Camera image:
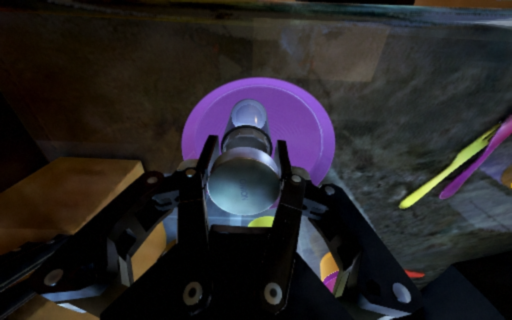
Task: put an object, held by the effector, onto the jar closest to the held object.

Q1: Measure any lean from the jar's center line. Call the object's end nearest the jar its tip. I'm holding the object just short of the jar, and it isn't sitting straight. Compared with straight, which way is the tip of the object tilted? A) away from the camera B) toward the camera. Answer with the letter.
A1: A
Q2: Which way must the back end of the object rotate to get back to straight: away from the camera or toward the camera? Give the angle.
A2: Away from the camera, 3.1°
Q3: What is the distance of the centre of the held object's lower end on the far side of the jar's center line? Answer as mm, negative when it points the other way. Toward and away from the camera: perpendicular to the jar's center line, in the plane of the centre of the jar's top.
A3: -2.2
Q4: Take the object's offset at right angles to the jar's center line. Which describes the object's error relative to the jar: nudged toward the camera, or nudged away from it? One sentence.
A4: It's nudged toward the camera.
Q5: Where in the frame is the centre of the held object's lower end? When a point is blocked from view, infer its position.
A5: x=244, y=177
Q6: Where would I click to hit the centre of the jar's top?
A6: x=246, y=155
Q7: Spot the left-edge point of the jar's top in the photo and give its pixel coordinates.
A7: x=222, y=154
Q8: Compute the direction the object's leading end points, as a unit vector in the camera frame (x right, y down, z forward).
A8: [-0.01, -0.50, 0.87]
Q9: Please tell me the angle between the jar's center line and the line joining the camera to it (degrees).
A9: 31.9 degrees
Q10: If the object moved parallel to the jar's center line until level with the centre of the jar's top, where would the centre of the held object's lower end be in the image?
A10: x=246, y=153
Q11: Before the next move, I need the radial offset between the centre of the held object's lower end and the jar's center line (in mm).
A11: 2.2 mm
